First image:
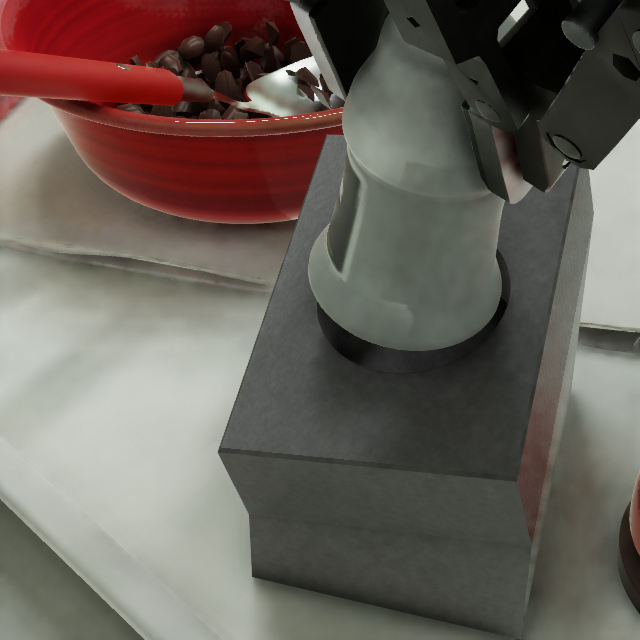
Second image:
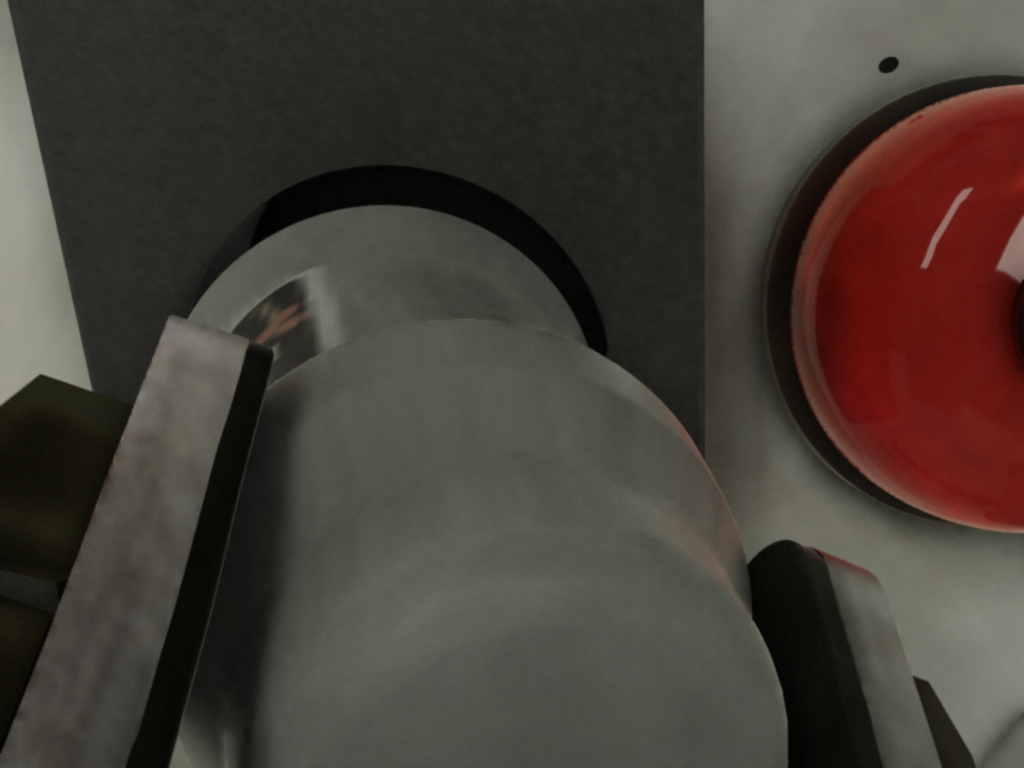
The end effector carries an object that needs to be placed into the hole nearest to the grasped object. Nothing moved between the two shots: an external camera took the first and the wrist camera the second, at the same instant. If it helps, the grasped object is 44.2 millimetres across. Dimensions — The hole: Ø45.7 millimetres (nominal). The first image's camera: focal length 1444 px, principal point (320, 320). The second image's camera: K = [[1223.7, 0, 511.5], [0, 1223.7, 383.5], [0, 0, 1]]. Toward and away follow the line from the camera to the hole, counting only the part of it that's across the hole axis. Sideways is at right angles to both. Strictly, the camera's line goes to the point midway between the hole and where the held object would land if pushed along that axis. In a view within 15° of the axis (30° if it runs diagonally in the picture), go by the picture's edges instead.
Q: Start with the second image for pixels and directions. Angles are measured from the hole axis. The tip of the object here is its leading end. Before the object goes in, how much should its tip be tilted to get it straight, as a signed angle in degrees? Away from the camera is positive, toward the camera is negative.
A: -15°
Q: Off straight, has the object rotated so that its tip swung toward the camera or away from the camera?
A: Away from the camera
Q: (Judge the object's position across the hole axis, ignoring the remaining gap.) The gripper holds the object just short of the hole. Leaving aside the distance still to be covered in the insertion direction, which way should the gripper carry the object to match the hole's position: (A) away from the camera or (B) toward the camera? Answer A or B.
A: B
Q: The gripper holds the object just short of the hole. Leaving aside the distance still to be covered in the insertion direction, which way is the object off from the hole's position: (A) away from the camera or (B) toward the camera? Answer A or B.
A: A
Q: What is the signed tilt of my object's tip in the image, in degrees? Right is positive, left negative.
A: -12°
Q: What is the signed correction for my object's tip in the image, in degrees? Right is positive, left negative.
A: 12°
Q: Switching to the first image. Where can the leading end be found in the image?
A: (404, 279)
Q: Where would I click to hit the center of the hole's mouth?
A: (412, 293)
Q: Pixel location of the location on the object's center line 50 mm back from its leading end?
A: (439, 109)
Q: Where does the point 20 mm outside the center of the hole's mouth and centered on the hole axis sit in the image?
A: (396, 236)
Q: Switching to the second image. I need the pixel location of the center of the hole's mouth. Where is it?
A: (397, 375)
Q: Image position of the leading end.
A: (384, 420)
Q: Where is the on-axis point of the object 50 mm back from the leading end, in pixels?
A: (466, 632)
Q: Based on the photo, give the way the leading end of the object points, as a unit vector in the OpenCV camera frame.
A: [-0.20, -0.24, 0.95]
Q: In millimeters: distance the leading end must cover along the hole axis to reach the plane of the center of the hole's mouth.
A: 7.3 mm
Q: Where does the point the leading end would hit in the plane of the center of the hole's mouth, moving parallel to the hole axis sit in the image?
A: (396, 391)
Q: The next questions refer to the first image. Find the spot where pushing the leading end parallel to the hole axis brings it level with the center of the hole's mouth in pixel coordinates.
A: (409, 299)
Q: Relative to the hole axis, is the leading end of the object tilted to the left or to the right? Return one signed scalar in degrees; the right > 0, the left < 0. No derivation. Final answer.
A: -19
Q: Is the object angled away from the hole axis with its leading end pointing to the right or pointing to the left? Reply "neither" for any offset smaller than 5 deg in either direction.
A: left
